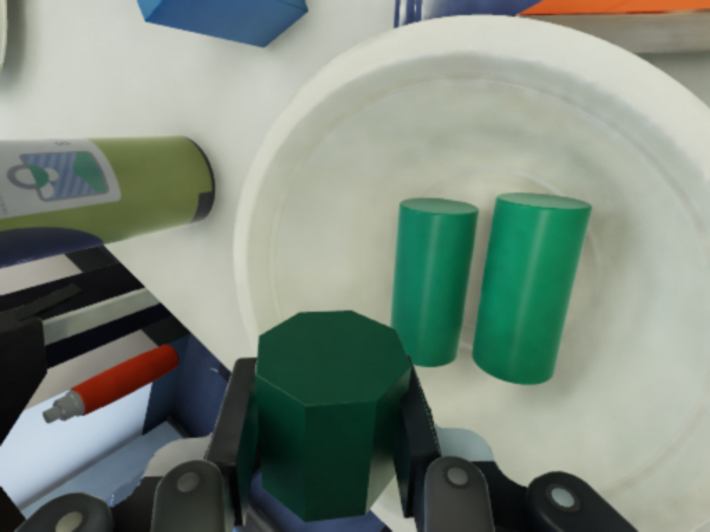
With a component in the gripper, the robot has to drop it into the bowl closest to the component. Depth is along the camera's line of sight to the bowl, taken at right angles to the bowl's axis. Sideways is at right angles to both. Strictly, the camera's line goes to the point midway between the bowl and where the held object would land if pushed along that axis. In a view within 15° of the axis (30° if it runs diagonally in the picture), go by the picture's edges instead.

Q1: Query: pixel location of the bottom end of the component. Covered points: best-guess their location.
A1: x=368, y=373

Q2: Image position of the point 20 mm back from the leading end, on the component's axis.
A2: x=327, y=410

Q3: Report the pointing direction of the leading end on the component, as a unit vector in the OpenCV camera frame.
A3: [0.59, -0.32, 0.74]

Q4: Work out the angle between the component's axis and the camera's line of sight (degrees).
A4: 49

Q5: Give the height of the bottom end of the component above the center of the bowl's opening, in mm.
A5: 5

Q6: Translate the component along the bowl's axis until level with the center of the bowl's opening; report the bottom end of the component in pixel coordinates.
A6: x=376, y=365

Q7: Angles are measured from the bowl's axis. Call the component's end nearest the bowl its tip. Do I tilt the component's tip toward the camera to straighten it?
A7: No.

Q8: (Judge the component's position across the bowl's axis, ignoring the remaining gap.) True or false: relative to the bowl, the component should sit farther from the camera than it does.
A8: False

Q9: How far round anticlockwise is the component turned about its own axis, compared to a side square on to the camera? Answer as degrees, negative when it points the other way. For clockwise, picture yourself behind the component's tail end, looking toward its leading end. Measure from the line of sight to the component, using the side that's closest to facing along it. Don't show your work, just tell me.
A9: 32
